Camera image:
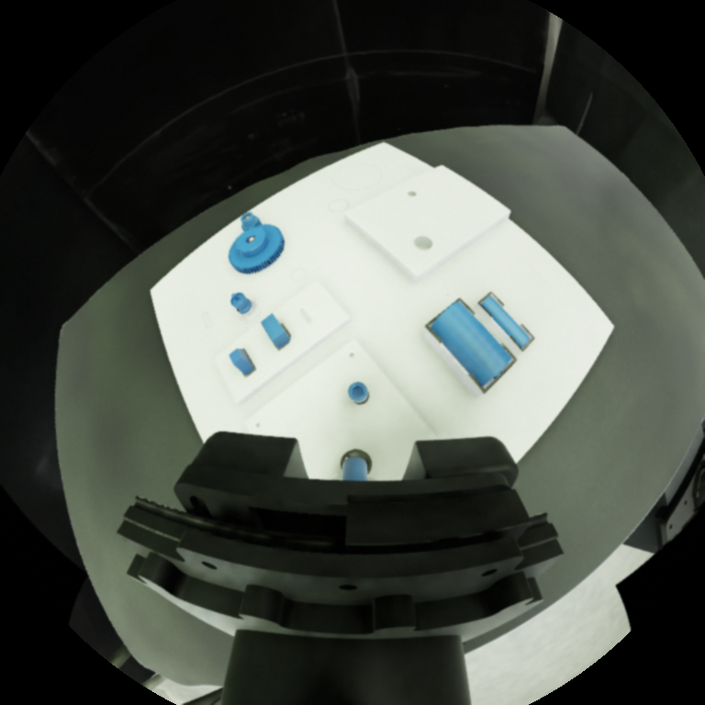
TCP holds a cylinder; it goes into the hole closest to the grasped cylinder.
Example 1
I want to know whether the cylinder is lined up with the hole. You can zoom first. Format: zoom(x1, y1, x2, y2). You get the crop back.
zoom(300, 410, 400, 510)
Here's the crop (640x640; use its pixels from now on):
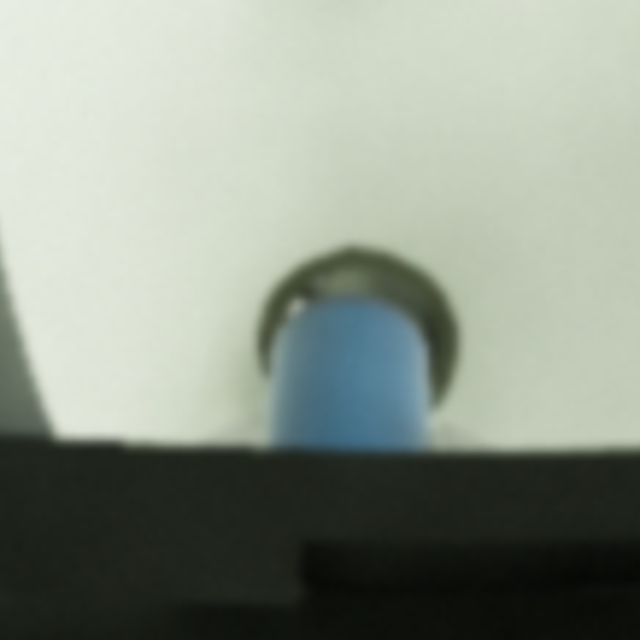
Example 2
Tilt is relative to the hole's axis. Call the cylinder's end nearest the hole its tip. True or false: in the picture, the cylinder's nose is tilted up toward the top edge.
True
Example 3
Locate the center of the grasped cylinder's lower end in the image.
x=349, y=356
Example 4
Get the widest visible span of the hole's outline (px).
157
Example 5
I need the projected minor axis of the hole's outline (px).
151
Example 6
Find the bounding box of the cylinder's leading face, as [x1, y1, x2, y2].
[272, 291, 427, 418]
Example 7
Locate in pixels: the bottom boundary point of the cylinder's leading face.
x=349, y=418
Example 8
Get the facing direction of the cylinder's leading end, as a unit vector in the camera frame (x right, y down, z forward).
[0.02, -0.16, 0.99]
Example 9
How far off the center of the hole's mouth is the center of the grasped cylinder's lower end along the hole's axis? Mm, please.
Unclear when looking along the axis: about 0 to 10 mm. A look from the side would help.
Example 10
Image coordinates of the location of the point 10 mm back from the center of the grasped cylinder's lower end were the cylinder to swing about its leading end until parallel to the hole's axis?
x=338, y=365
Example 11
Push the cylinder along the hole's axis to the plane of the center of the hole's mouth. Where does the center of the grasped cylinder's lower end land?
x=357, y=350
